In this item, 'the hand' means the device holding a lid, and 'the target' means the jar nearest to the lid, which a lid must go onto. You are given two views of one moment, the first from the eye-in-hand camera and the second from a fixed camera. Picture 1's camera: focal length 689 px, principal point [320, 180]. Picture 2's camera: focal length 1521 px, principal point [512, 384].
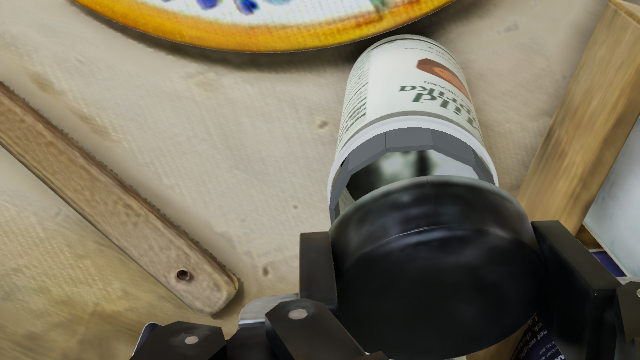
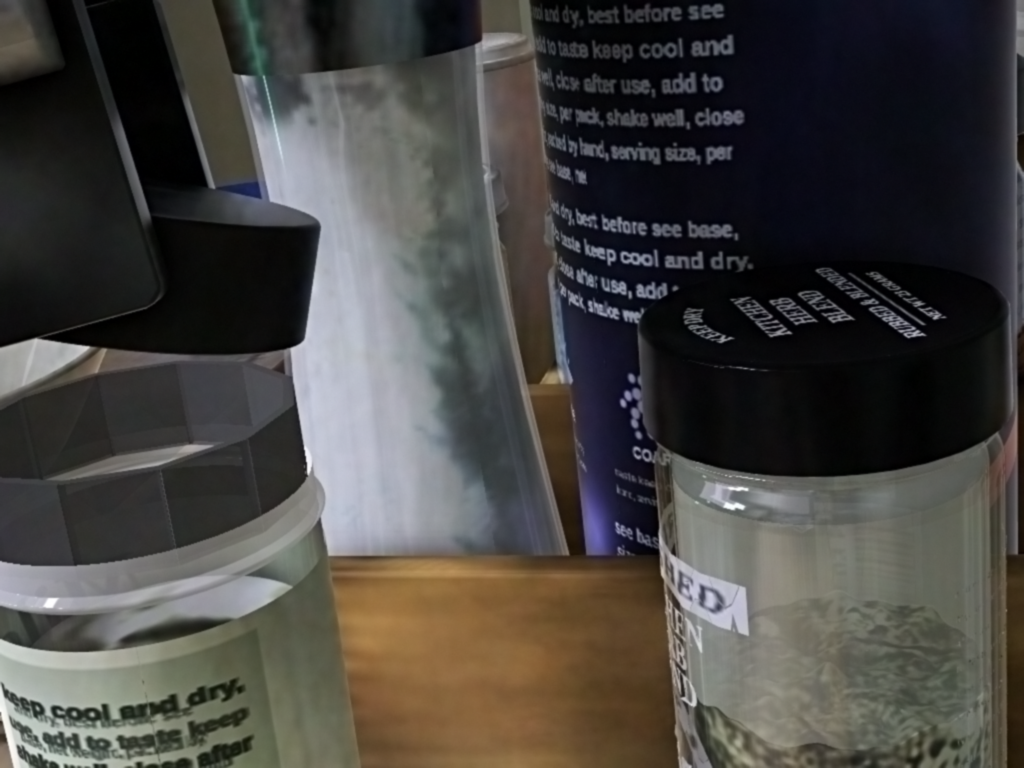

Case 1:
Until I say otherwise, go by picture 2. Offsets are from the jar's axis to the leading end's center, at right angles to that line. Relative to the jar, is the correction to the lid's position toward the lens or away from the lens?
Toward the lens
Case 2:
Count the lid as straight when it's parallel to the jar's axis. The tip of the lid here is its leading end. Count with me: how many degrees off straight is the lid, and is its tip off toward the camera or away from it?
3 degrees, toward the camera.
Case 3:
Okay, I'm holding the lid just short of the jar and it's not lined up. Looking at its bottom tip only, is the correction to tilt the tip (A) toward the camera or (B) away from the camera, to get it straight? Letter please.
B
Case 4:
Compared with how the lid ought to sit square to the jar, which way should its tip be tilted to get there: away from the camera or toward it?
Away from the camera
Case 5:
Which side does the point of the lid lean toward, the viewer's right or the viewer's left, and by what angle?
The viewer's left, 18°
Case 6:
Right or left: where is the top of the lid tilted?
right
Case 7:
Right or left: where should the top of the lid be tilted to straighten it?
left
